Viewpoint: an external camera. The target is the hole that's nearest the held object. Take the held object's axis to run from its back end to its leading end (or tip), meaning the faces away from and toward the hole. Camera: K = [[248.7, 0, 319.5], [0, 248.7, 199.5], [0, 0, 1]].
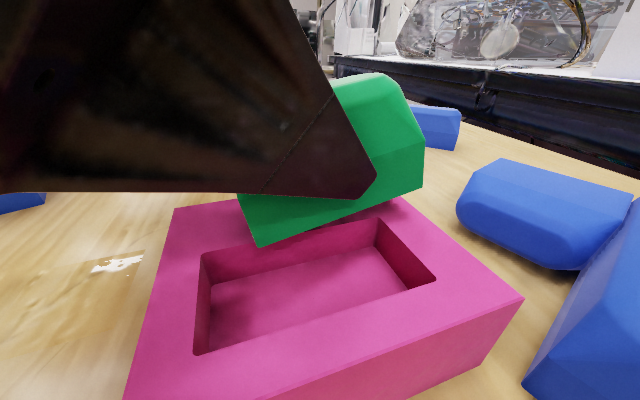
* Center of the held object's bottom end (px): (330, 195)
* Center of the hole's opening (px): (313, 266)
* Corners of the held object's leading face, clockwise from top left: (246, 203), (378, 160), (424, 187), (257, 249)
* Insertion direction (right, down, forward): [-0.01, 0.85, 0.52]
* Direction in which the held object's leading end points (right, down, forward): [0.17, 0.83, 0.53]
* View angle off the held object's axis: 59 deg
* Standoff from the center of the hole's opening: 7.4 mm
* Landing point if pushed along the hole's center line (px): (329, 211)
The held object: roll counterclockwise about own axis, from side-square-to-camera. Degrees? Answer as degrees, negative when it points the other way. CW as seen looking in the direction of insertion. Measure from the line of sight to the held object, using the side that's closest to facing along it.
18
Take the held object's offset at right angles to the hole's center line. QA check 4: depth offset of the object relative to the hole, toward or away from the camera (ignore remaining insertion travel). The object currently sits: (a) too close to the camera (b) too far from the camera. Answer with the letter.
b
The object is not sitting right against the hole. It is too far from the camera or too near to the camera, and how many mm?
Too far from the camera, by 30.7 mm.
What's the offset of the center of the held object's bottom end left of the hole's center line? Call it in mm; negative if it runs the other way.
-5.4
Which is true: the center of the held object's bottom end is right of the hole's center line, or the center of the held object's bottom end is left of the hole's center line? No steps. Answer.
Right
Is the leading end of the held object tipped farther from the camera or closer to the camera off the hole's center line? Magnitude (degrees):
Farther, 1 deg
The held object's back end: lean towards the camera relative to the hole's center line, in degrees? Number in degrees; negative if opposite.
1
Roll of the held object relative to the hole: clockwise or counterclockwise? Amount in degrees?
Counterclockwise, 1 deg
